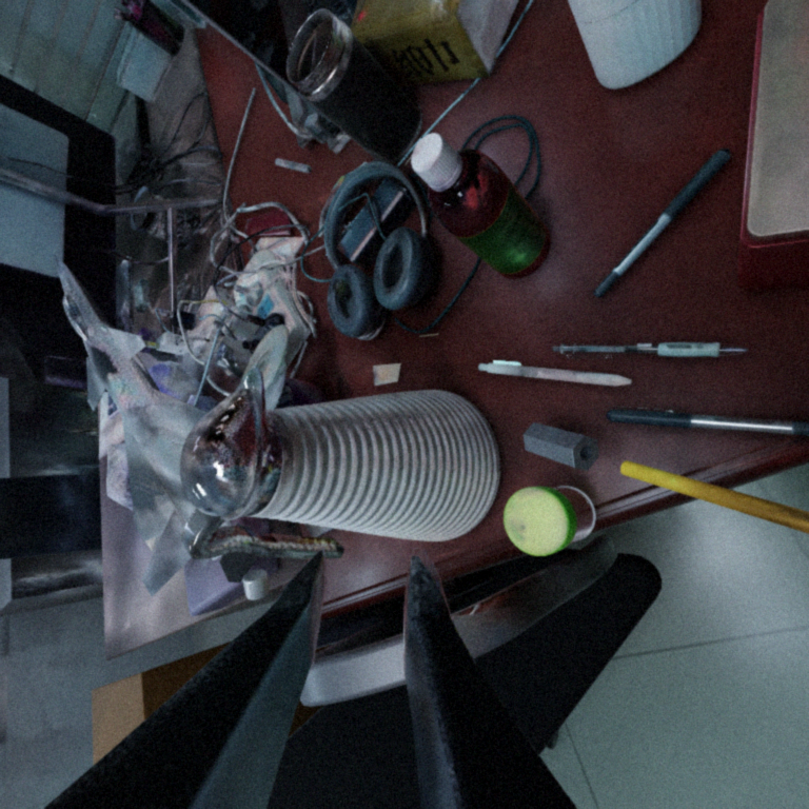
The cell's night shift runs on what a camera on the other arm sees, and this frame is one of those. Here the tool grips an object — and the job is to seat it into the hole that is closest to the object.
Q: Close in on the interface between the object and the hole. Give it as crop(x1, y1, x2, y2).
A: crop(540, 390, 690, 540)
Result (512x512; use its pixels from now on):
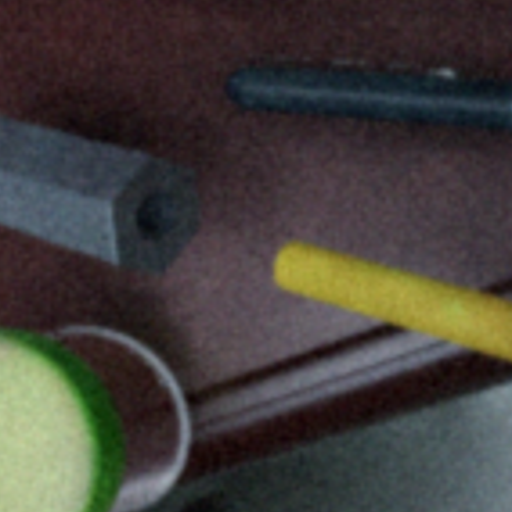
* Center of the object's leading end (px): [292, 265]
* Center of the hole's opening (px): [156, 215]
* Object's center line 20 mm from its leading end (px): [395, 296]
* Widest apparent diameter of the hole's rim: 53 px
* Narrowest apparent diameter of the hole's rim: 38 px
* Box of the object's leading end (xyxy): [274, 240, 309, 289]
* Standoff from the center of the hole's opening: 32 mm
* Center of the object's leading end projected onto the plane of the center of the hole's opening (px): [154, 222]
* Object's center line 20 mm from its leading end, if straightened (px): [394, 296]
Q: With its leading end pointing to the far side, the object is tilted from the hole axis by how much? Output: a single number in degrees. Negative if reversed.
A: -1
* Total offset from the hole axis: 2 mm
